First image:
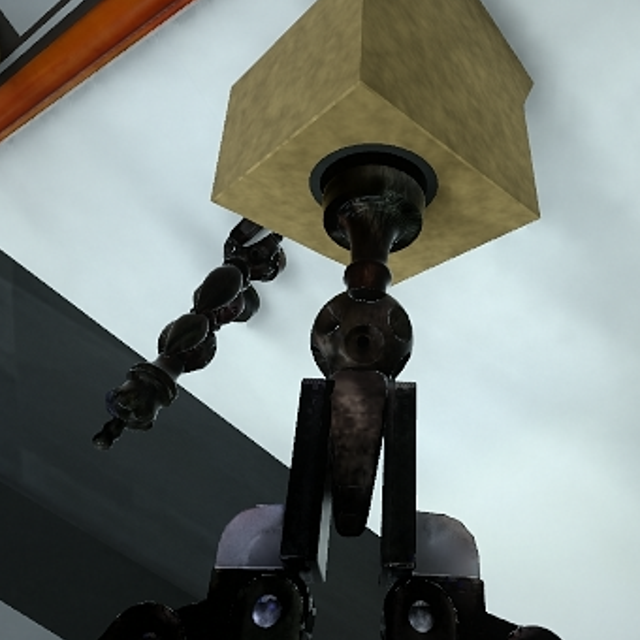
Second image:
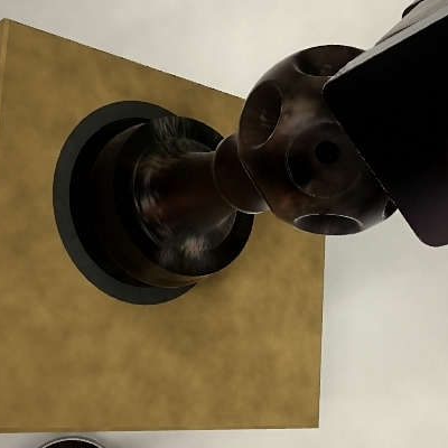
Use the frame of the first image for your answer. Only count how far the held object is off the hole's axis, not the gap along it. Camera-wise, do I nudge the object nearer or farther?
nearer

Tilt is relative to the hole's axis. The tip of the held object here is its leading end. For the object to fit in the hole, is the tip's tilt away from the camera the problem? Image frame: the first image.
Yes

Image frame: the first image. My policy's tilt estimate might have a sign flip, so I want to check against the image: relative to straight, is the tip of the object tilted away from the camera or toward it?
The tip is tilted away from the camera.
